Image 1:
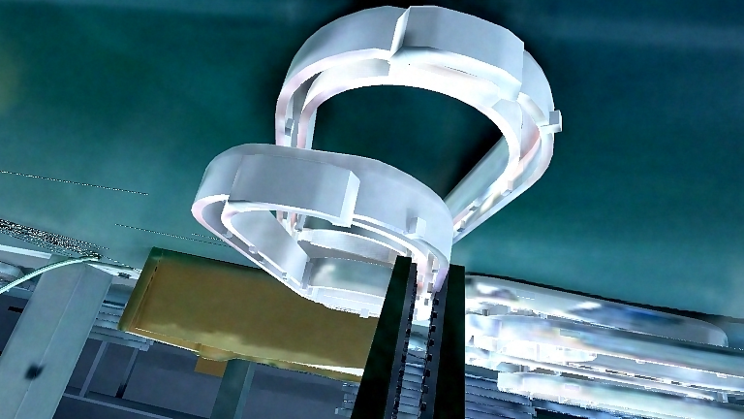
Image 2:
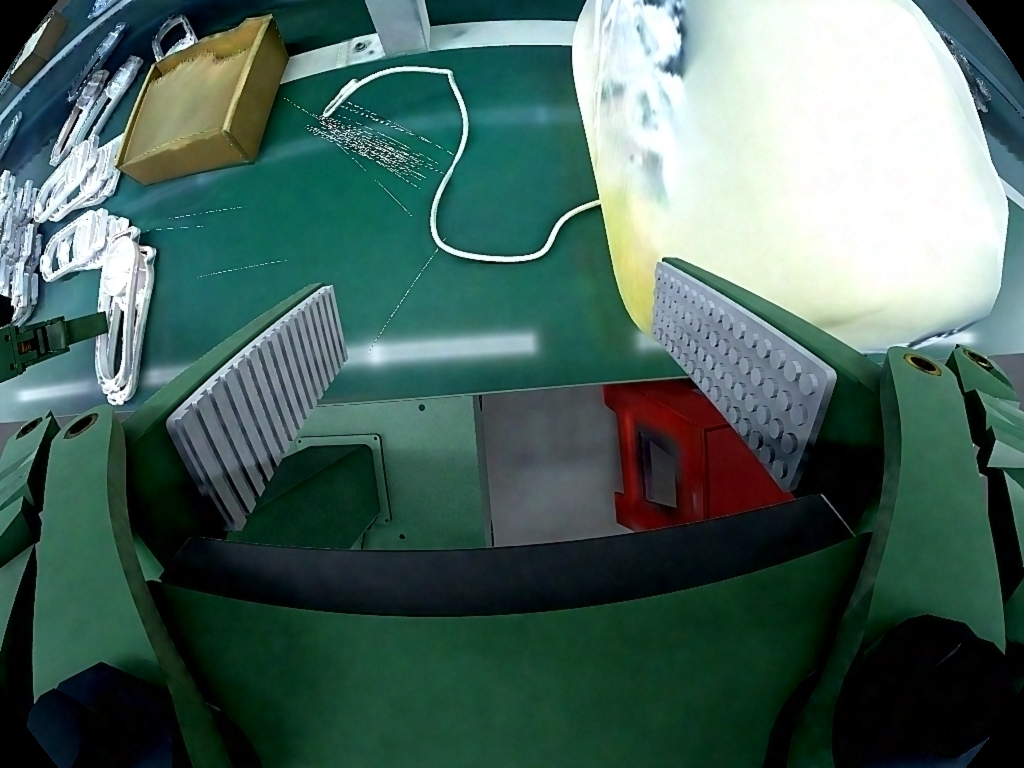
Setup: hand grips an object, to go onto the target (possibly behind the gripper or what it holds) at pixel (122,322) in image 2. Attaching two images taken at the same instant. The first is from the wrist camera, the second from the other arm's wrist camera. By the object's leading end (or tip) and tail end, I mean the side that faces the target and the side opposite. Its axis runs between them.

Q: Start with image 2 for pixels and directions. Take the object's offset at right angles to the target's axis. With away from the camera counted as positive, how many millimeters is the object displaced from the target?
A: -0.8 mm

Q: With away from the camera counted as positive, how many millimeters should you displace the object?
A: 0.8 mm

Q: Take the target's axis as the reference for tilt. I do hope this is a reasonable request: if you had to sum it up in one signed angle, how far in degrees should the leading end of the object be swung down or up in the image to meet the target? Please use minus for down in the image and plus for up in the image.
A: +4°

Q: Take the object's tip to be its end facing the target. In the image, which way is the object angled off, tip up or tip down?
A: Tip down

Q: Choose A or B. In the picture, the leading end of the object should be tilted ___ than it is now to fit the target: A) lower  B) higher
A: B

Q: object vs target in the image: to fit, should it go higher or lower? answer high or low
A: low

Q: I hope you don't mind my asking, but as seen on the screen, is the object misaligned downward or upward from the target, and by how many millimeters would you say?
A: Upward, 11.2 mm
